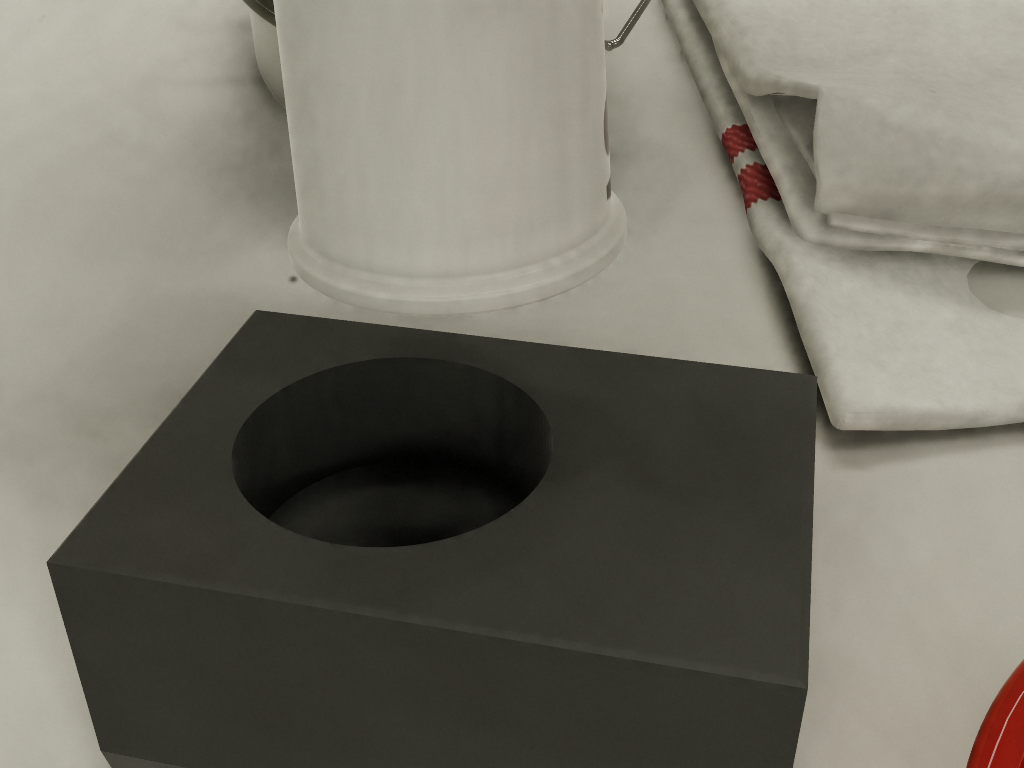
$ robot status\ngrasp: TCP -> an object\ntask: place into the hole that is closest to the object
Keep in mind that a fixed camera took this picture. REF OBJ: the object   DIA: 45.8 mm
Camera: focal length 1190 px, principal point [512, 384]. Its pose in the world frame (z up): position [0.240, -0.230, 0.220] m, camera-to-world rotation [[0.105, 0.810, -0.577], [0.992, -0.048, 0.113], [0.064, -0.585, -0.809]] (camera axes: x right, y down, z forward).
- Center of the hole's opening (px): [393, 441]
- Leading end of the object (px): [458, 237]
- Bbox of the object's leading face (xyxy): [289, 174, 626, 318]
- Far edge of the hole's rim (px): [393, 357]
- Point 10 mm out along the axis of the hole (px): [389, 385]
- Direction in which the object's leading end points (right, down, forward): [0.05, 0.85, 0.53]
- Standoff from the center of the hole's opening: 32.2 mm
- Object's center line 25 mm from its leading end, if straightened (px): [453, 57]
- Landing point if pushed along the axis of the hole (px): [464, 429]
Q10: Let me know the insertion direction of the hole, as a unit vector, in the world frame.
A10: [0.36, 0.02, -0.93]
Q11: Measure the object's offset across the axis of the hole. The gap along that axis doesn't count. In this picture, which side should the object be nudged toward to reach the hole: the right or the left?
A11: It should be nudged toward the left.
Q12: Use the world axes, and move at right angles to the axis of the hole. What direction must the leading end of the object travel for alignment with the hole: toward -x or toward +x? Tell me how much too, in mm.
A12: +x, 1.7 mm
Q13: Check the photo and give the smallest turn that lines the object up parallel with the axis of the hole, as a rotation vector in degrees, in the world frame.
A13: [-2, 2, -1]
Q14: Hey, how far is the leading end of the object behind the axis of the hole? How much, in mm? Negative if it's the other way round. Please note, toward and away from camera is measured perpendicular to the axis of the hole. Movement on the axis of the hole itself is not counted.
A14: 2.1
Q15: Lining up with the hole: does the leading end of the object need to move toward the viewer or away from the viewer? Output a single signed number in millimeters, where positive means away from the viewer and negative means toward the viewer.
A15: -2.1
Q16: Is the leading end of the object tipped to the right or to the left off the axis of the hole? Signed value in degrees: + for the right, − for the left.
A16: 3
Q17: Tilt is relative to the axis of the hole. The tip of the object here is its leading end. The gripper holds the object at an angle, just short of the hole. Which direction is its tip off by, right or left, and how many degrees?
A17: Right, 3 degrees
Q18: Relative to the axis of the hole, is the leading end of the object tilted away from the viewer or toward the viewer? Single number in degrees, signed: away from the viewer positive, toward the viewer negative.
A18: -2
